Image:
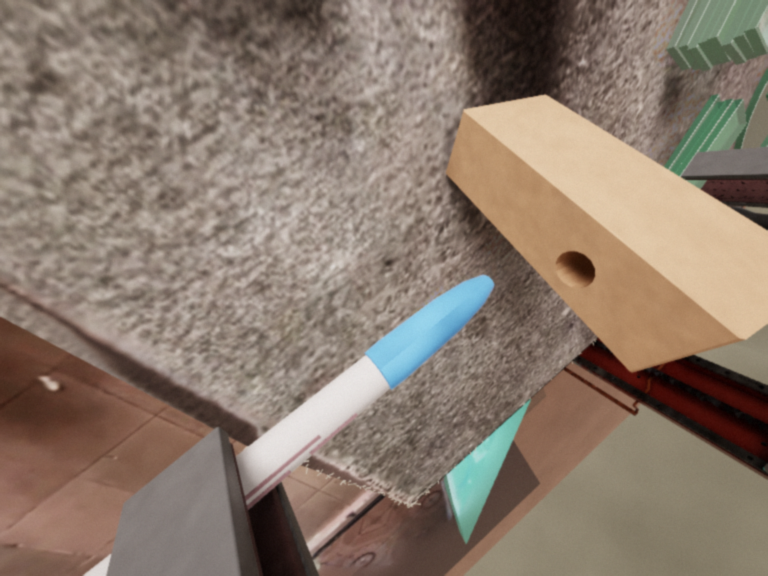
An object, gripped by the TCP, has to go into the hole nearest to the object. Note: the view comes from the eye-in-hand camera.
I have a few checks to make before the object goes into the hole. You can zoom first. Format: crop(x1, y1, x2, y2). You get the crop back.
crop(330, 80, 670, 420)
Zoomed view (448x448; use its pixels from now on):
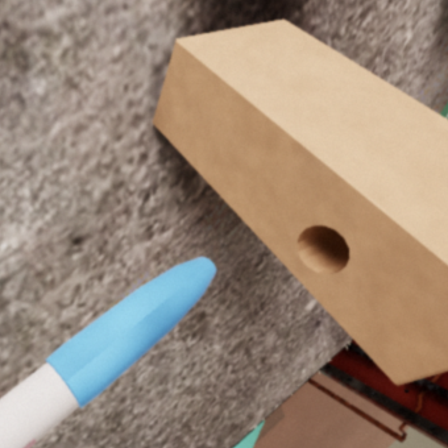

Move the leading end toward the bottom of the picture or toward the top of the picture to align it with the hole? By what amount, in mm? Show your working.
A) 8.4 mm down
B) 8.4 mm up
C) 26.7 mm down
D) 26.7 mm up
Leading end at (209, 263), hole at (321, 250)
Gap along the axis ≈ 34.6 mm
Pushed straight in, it lands at (305, 224)
Its miss has a component of 30.3 px toward the top of the picture
Scale that way ≈ 3.6 px/mm
Offset = 30.3 / 3.6 = 8.4 mm
So: A

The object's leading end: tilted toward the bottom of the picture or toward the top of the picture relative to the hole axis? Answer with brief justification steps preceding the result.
Leading end at (209, 263)
50 mm back along its center line: (57, 388)
If it were straight, that would be at (29, 337)
The difference has a component of 57.5 px toward the bottom of the picture
At about 4.69 px/mm, that's 57.5 / 4.69 = 12.3 mm
Its back end leans asin(12.3 / 50) = 14° that way, so its leading end points toward the top of the picture
So: Up

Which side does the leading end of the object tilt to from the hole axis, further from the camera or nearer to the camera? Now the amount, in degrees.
0 degrees

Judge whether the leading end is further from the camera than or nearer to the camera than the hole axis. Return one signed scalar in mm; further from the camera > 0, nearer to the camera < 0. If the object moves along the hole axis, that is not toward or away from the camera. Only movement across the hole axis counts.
0.4

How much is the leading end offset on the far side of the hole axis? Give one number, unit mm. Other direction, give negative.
0.4
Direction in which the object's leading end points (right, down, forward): [0.78, -0.55, 0.31]
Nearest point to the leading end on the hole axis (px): (225, 293)
